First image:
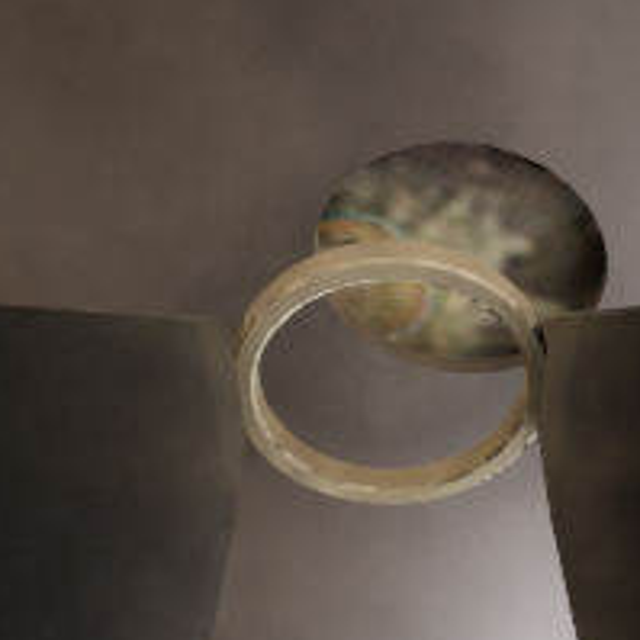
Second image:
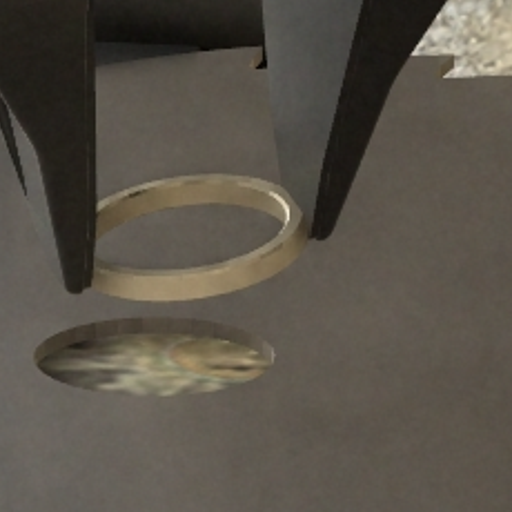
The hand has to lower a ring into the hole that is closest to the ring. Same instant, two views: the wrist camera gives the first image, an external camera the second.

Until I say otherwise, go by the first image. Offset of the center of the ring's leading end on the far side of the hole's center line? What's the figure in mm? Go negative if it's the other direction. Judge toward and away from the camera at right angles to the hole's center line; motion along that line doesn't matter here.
4

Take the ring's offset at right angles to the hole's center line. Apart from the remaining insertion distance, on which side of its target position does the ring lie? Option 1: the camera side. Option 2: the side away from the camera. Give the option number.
2

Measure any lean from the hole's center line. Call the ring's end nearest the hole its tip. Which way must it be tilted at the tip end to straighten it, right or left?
right

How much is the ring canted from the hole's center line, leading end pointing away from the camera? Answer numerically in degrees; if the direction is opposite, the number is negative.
7

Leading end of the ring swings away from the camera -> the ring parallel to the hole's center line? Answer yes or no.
no
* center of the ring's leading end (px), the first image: [391, 373]
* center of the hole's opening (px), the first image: [459, 268]
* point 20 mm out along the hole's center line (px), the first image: [439, 409]
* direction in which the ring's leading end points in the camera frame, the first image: [0.01, -0.49, 0.87]
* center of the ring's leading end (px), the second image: [188, 248]
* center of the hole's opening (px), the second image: [153, 355]
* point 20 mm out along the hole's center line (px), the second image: [152, 204]
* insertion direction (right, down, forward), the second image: [0.01, 0.96, 0.27]
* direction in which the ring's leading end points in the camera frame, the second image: [0.13, 0.91, 0.39]
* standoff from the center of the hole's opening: 13 mm
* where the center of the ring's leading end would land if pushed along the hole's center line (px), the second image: [189, 344]
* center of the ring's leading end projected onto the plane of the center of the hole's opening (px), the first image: [407, 287]
